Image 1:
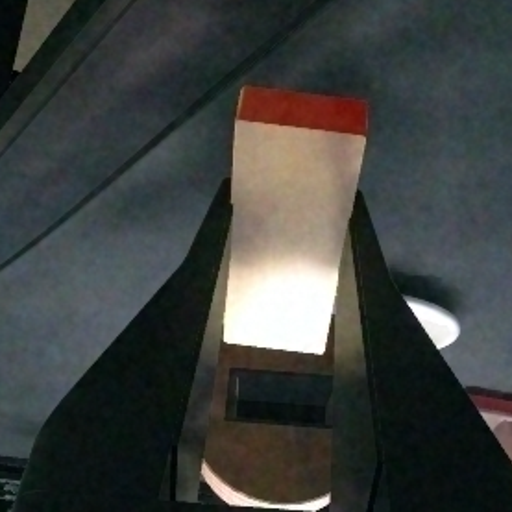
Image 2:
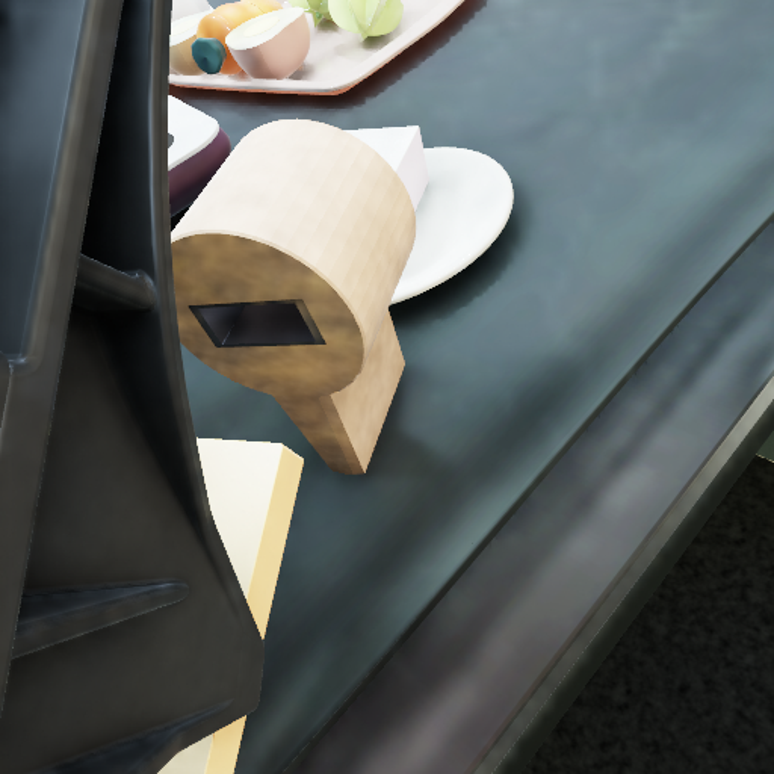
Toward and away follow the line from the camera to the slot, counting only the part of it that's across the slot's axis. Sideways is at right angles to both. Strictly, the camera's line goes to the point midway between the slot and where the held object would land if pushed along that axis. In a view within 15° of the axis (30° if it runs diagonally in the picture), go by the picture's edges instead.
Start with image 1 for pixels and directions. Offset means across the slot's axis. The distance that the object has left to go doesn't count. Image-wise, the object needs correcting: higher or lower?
Lower

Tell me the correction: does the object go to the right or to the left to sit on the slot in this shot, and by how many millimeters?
To the right, 4.3 millimeters

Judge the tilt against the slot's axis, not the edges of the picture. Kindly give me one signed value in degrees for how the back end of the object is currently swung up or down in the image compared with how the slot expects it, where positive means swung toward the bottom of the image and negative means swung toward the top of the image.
-18°

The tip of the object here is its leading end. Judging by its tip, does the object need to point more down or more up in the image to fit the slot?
up

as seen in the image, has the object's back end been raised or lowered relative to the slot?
it's been raised.

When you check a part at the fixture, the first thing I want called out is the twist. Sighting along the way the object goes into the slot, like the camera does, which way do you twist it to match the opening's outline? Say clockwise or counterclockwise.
counterclockwise

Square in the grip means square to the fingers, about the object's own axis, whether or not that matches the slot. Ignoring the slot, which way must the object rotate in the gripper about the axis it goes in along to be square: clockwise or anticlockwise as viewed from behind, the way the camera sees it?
anticlockwise
